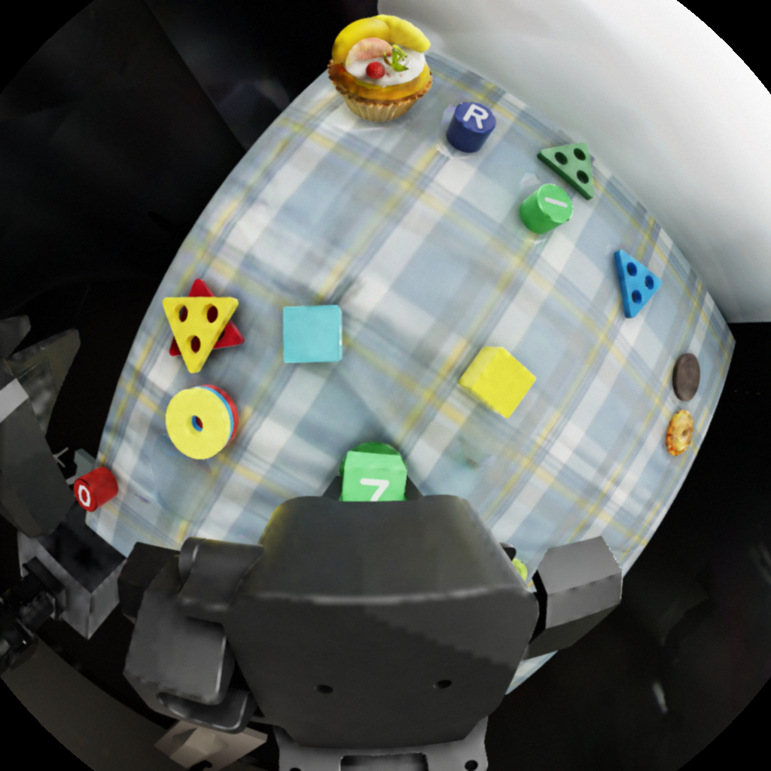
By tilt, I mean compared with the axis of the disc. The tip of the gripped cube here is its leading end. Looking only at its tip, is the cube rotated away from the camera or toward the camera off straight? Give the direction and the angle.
Away from the camera, 5°

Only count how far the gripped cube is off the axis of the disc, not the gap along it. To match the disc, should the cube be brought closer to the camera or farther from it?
Farther

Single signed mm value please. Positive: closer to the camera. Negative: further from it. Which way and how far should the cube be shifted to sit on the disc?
-8.2

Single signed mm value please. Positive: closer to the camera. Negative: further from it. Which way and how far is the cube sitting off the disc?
8.2

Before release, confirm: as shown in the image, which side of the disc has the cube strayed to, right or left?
Left

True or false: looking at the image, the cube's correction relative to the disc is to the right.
True
